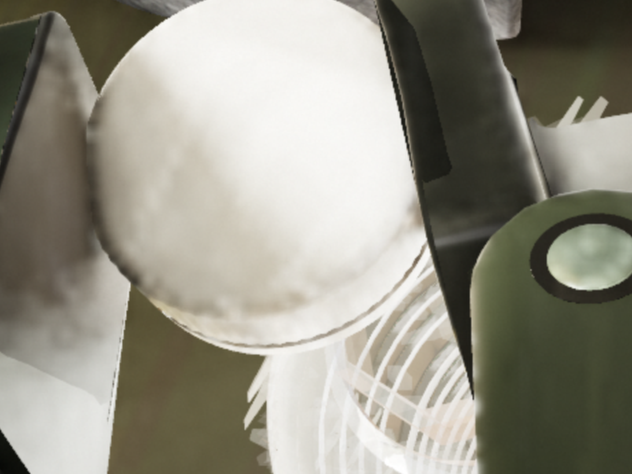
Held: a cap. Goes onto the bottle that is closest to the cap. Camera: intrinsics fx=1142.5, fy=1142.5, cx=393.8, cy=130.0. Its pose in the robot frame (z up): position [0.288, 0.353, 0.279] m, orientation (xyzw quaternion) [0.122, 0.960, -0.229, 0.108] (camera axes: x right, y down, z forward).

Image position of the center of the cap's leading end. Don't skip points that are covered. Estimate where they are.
[282, 191]

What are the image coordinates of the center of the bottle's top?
[444, 289]

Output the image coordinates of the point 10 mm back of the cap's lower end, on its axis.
[254, 148]

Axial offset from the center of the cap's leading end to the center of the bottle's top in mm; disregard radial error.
5.1 mm

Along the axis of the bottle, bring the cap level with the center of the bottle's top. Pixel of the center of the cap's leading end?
[302, 211]

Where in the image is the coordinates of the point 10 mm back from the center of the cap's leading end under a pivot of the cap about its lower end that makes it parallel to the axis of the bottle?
[238, 144]

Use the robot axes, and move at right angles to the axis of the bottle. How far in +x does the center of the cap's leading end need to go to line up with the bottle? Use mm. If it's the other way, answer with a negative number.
-11.1

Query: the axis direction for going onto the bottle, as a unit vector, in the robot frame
[0.00, 0.00, -1.00]

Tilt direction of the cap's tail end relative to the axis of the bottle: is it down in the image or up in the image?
Down

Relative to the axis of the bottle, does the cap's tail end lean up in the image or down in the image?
Down

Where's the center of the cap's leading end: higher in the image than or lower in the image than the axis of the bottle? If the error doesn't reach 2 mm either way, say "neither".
Higher

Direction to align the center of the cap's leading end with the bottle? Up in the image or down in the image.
Down

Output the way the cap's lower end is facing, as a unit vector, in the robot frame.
[0.12, -0.07, -0.99]

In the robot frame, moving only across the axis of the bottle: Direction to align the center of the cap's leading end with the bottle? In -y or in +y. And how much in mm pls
+y, 10.6 mm

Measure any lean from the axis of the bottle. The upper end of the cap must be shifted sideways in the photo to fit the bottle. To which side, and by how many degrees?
Left, 8°

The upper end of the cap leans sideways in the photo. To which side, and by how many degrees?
Right, 8°
